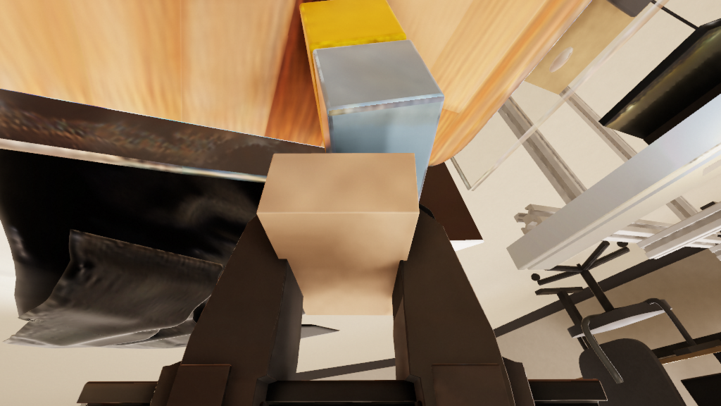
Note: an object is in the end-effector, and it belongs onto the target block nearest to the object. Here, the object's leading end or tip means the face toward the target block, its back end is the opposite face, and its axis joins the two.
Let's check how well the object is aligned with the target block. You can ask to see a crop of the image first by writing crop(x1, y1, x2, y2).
crop(140, 26, 520, 406)
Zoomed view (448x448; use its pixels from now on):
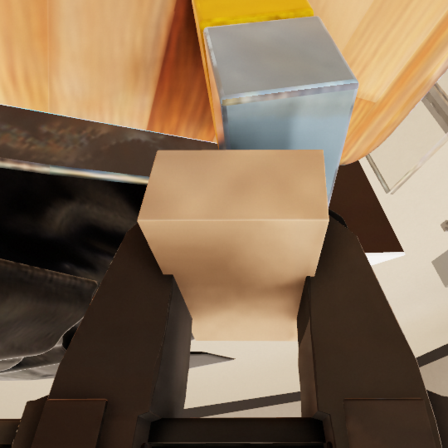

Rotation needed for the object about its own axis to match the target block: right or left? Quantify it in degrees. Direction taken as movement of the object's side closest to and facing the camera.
Left, 0.3°

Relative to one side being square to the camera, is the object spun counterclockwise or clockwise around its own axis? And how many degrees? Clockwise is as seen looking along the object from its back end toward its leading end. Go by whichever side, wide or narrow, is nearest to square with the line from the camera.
Counterclockwise, 3.0°

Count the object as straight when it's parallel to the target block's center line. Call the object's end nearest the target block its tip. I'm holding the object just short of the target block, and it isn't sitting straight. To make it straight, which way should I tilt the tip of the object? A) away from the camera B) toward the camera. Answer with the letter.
B

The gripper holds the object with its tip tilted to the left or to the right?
The tip is tilted to the right.

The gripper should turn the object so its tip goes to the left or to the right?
So the tip goes to the left.

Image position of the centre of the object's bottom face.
(246, 239)

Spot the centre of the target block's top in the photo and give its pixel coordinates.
(284, 188)

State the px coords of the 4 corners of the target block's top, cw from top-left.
(218, 100), (363, 80), (322, 238), (237, 254)

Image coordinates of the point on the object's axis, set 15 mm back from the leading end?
(244, 298)

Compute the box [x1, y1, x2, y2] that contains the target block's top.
[218, 80, 363, 254]

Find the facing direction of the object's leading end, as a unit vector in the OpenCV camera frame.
[0.01, -0.80, 0.59]

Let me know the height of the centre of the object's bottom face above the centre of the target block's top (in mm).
12.5 mm

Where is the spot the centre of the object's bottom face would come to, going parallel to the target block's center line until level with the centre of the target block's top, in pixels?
(237, 198)

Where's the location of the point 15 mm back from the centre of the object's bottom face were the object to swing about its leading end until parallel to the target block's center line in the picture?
(258, 297)

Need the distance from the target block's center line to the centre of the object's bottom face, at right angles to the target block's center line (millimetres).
12.7 mm

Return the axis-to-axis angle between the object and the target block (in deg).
11.8°
